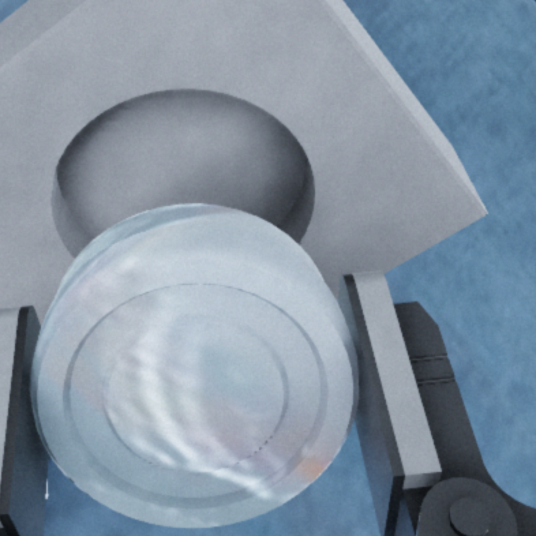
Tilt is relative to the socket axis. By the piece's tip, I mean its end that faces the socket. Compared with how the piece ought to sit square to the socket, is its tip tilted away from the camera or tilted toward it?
Away from the camera

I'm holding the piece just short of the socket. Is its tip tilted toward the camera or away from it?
Away from the camera.
